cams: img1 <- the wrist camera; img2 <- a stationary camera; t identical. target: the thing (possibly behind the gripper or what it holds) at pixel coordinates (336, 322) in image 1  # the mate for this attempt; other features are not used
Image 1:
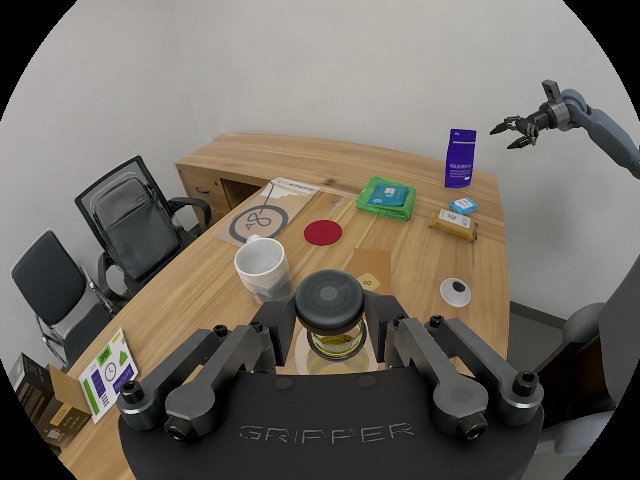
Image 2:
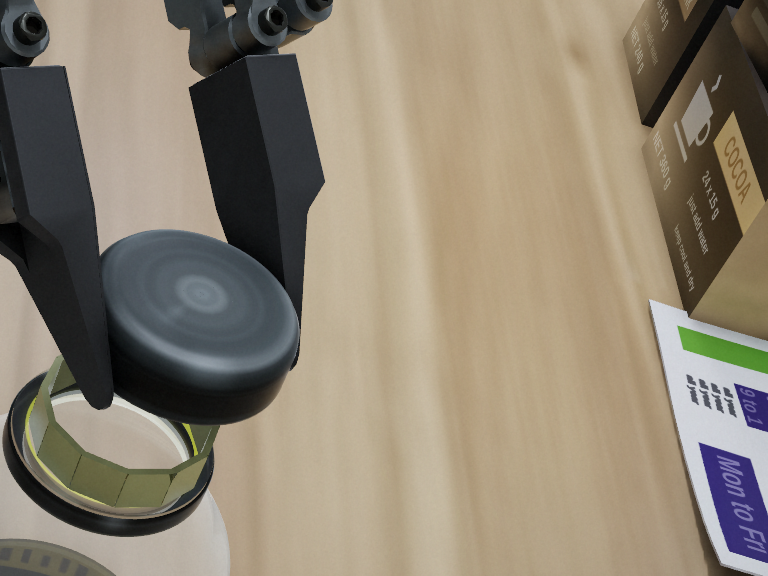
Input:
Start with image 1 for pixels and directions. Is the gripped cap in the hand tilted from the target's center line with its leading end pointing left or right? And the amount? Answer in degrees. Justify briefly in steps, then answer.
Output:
Leading end at (329, 306)
10 mm back along its center line: (329, 296)
If it were straight, that would be at (329, 296)
The difference has a component of 0.3 px left
At about 1.78 px/mm, that's 0.3 / 1.78 = 0.2 mm
Its upper end leans asin(0.2 / 10) = 1° that way, so its leading end points right
Answer: 1 degree right

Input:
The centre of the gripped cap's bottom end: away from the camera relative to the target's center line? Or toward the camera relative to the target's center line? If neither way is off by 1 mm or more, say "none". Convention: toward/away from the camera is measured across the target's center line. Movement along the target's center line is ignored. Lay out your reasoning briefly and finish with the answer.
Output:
Image 1: leading end at (329, 306), target at (336, 322)
Image 2: leading end at (179, 345), target at (131, 405)
Let g be the gap along the axis, d the offset away from image 1's camera, and s the offset to the right in image 1
s ≈ -3.7 mm
In image 1 it looks 9.9 mm out along the axis: 0.46 g + 0.89 d + 0.02 s = 9.9
In image 2 it looks 13.6 mm out along the axis: 0.72 g - 0.5 d - 0.48 s = 13.6
Solving: g = 17.8 mm, d = 2.0 mm
Answer: away

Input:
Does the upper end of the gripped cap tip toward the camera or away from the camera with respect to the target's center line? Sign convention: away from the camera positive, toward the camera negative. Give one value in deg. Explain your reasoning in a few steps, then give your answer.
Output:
If it were straight, the gripped cap would be seen about 32° from end-on
It's seen about 32° from end-on
Its upper end leans 32 - 32 = 0°
Answer: 0
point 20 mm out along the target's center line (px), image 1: (336, 306)
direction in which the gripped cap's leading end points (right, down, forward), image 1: [0.08, 0.74, 0.67]
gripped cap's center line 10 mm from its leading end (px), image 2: (196, 307)
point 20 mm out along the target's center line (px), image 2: (160, 332)
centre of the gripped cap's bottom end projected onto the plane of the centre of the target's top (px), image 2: (153, 409)
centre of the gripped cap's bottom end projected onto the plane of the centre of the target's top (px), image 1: (330, 319)

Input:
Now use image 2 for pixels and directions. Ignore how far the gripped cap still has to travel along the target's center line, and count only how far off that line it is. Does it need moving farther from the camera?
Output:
No.
